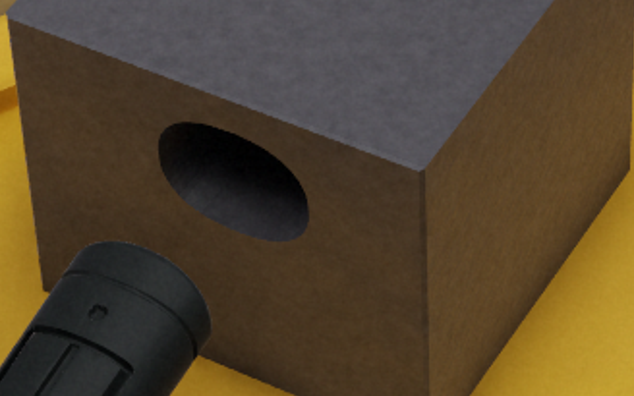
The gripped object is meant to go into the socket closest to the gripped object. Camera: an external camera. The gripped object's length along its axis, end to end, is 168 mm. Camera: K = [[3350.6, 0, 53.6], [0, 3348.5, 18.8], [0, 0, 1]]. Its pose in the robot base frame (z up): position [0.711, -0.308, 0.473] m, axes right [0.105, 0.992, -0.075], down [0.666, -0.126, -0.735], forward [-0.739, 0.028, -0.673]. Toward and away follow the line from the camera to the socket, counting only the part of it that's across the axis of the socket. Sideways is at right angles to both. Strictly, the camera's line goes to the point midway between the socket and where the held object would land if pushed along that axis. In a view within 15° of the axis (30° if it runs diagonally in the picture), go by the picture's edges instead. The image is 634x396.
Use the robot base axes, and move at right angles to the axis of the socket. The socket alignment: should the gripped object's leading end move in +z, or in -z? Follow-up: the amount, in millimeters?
-z, 4.0 mm
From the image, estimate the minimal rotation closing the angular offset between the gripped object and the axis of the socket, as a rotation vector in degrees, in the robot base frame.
[-5, -6, 0]
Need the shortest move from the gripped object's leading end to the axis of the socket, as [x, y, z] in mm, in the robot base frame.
[-1.5, -1.8, -4.0]
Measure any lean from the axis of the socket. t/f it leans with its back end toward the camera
false
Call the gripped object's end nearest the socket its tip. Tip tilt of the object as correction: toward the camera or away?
As correction, the tip should be tilted 6.2° away from the camera.
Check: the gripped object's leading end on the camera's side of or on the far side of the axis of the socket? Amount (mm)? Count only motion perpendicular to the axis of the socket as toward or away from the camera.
Camera's side, 4.6 mm
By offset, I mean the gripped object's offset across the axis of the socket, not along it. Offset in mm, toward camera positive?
4.6 mm
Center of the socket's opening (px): (232, 182)
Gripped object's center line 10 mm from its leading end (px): (110, 343)
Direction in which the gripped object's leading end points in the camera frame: [0.52, -0.69, 0.50]
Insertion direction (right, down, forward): [0.54, -0.60, 0.59]
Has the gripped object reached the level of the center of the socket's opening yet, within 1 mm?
No
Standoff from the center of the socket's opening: 21.5 mm
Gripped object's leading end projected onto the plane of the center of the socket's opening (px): (248, 165)
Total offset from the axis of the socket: 4.6 mm
